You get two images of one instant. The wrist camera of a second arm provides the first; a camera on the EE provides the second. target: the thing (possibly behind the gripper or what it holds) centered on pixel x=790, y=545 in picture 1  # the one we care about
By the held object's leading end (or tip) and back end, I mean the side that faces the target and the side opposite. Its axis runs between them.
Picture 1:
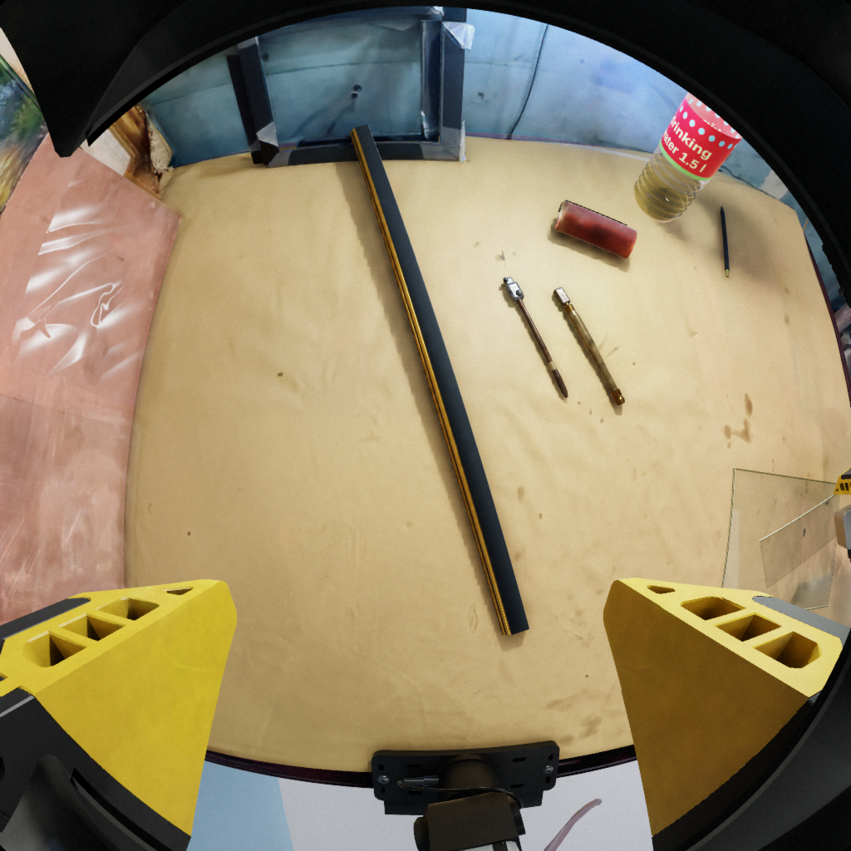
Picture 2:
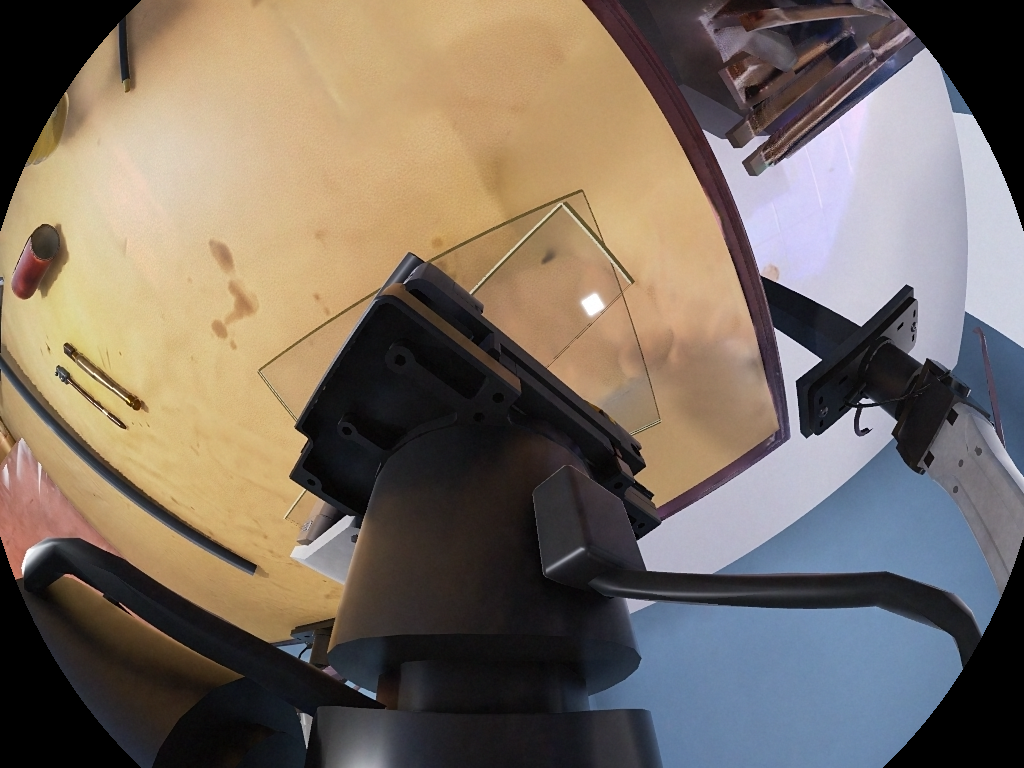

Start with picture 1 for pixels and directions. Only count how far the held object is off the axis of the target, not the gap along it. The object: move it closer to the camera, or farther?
Farther

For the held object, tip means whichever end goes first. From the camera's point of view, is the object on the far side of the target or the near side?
The near side

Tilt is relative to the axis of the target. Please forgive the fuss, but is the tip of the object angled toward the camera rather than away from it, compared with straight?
Yes

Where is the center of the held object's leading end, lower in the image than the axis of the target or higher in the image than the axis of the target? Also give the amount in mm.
25.9 mm higher

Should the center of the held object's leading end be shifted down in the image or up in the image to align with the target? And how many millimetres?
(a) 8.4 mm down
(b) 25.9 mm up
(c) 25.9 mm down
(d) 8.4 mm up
c

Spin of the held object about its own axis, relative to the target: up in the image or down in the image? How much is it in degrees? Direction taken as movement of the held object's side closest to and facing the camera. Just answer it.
20° down

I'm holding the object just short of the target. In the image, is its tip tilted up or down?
Down

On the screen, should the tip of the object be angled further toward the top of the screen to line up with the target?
Yes
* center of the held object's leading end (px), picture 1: [821, 526]
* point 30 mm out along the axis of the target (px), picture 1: [806, 546]
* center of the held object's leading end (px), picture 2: [419, 427]
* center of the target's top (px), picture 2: [461, 398]
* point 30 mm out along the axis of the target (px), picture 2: [459, 424]
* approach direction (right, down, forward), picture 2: [-0.07, -0.49, 0.87]
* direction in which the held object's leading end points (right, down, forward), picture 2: [-0.09, -0.44, 0.90]
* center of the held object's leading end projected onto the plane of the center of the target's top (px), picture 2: [431, 374]
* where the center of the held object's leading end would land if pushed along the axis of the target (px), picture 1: [788, 526]

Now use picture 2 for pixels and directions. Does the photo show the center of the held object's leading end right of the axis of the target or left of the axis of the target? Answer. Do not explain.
left

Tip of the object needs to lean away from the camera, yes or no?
No

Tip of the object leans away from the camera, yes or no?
Yes
